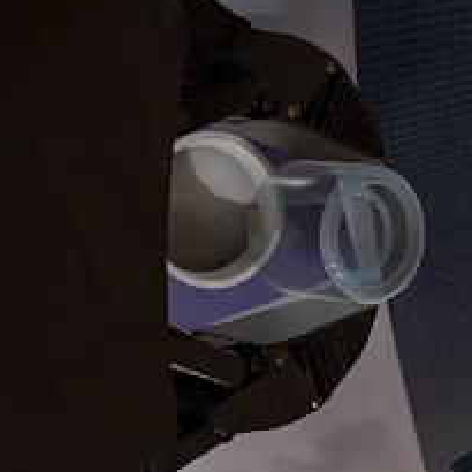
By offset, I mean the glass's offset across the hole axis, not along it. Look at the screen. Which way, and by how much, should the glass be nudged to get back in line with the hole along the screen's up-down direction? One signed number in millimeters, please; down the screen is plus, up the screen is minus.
-3.0 mm
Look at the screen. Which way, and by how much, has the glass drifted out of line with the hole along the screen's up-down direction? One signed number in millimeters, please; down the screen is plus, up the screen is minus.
+3.0 mm
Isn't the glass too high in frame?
No
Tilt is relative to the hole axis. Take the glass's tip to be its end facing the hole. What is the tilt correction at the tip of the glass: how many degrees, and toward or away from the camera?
13° away from the camera
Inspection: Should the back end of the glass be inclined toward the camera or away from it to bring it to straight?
The back end should be inclined 13° toward the camera.
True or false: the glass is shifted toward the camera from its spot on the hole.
False
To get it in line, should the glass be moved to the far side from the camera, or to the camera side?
To the camera side, 33.6 mm.
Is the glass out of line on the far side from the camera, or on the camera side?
On the far side from the camera, 33.6 mm.
